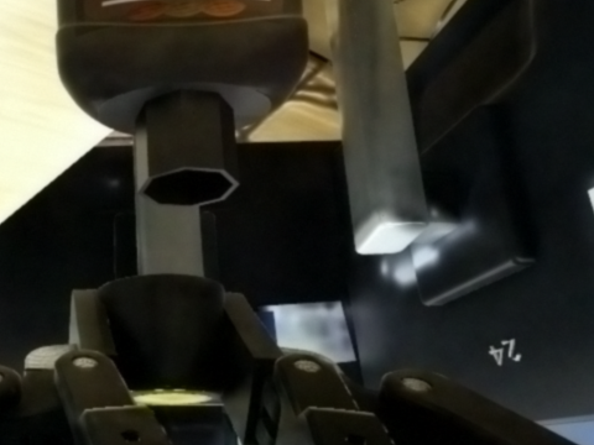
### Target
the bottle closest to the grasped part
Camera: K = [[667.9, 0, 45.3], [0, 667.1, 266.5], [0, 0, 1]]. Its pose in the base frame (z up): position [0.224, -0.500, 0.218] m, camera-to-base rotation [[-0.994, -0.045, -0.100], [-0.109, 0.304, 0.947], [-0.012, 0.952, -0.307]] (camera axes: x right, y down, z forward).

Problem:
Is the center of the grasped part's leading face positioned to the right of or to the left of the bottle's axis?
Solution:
left

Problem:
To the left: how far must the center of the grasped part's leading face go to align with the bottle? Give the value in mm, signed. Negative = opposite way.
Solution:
-9

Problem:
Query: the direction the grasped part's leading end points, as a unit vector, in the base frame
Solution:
[0.00, 0.01, -1.00]

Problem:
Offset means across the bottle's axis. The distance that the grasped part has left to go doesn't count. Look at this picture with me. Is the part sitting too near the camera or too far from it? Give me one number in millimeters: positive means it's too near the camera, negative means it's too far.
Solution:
+2 mm

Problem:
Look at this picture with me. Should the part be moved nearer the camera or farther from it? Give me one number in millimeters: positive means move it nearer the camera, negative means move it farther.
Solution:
-2 mm

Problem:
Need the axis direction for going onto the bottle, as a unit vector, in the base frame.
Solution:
[0.00, 0.00, -1.00]

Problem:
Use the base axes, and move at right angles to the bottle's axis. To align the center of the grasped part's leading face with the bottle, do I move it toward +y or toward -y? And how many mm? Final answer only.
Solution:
-y, 1 mm

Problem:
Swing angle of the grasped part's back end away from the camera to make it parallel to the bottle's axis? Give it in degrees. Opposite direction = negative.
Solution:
0

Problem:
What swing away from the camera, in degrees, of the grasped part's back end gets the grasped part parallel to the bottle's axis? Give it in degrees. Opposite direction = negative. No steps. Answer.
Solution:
0
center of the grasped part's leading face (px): (158,292)
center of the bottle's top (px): (187,188)
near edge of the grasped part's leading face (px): (156,273)
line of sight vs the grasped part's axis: 74 degrees
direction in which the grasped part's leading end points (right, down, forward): [0.01, -0.95, 0.31]
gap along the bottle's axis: 29 mm
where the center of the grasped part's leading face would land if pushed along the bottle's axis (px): (154,188)
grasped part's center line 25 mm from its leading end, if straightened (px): (163,392)
